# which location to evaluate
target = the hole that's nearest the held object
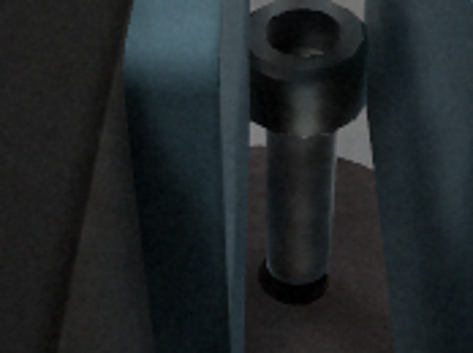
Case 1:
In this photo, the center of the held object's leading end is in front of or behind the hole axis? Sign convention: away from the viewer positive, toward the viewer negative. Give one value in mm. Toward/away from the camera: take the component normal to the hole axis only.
-0.2
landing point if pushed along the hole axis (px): (293, 279)
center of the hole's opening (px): (293, 277)
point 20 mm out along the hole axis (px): (337, 116)
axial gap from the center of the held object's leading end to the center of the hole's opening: 2.3 mm
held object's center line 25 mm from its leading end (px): (303, 42)
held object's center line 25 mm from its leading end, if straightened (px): (357, 43)
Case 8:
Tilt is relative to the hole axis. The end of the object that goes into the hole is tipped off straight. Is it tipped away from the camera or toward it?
away
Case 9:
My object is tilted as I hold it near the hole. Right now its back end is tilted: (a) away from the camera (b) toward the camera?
b
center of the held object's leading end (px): (297, 263)
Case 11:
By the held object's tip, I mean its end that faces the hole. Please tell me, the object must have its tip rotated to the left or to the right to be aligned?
To the left.
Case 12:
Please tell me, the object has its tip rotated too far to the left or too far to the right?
Too far to the right.
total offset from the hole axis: 0.2 mm
